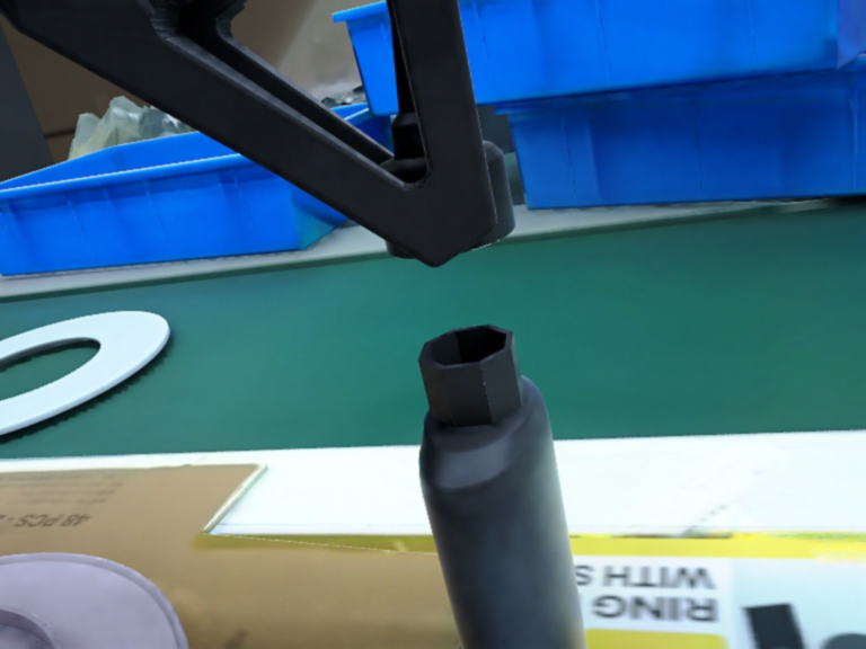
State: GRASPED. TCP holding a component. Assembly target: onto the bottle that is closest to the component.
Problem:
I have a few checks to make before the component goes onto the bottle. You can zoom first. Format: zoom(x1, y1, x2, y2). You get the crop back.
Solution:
zoom(270, 140, 540, 410)
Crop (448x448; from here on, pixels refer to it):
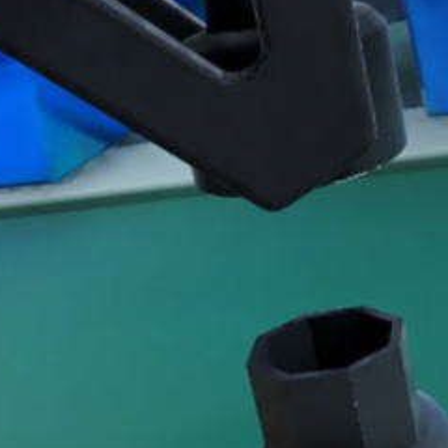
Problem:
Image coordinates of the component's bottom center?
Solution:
(301, 163)
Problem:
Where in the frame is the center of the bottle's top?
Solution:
(325, 341)
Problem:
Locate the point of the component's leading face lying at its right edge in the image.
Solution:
(407, 140)
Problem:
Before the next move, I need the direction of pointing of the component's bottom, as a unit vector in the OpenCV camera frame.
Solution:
[0.21, 0.92, 0.34]
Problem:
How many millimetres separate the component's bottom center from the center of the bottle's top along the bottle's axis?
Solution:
24 mm
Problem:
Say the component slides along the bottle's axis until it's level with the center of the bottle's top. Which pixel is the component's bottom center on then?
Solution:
(337, 338)
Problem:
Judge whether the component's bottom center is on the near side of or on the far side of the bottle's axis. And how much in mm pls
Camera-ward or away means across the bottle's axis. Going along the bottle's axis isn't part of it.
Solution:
0 mm
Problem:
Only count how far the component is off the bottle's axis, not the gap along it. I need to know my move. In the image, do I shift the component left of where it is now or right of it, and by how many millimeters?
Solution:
Left of it, 2 mm
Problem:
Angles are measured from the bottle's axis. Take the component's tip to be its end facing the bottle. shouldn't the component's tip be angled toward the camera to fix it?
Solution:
no
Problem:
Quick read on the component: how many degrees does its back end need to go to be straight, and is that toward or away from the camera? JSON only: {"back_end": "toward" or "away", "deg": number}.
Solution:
{"back_end": "toward", "deg": 2}
